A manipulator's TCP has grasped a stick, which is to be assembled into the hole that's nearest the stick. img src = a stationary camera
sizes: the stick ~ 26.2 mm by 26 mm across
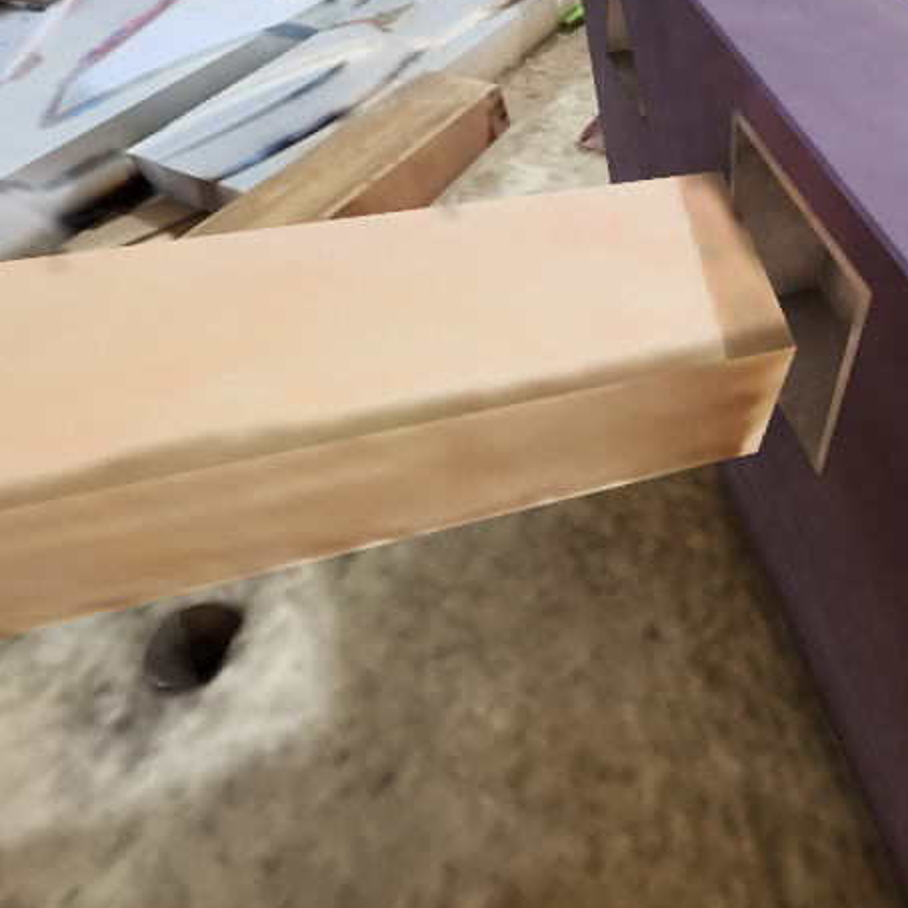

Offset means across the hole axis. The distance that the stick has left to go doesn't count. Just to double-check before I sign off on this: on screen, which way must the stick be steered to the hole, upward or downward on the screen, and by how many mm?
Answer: Upward, 1.1 mm
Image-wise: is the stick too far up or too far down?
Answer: Too far down
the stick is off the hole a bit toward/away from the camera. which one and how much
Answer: away, 2.7 mm
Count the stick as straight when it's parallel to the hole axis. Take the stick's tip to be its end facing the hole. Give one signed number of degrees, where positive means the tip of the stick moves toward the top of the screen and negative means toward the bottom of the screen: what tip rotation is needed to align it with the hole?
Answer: 5
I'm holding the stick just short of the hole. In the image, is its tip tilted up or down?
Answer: Down
